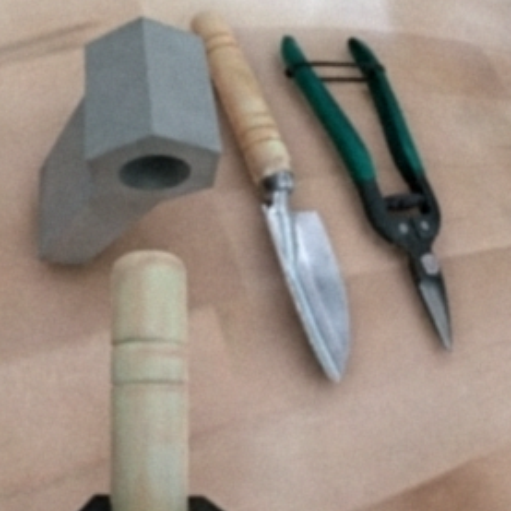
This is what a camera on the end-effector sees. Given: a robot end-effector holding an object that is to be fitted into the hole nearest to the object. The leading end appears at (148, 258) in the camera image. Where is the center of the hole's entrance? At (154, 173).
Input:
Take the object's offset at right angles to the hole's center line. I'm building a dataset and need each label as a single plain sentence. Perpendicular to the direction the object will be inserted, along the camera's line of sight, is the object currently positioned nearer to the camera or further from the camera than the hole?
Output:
It is positioned nearer to the camera.
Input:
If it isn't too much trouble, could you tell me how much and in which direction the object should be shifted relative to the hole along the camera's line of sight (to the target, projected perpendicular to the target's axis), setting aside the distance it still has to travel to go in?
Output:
2 mm away from the camera
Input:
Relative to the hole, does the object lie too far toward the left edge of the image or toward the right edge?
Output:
It lies too far toward the left edge.
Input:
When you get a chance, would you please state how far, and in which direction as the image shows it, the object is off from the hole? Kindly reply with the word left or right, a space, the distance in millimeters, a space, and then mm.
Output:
left 3 mm
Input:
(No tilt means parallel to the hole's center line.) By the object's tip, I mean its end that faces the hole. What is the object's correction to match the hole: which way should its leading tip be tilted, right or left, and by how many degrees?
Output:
Left, 3 degrees
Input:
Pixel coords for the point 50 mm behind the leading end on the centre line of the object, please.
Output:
(148, 480)
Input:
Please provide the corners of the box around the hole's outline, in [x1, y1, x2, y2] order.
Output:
[117, 154, 191, 190]
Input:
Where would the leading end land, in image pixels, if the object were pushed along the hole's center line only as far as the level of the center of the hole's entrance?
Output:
(142, 169)
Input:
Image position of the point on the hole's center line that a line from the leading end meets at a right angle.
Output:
(161, 260)
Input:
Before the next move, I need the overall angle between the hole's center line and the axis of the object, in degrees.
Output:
3 degrees
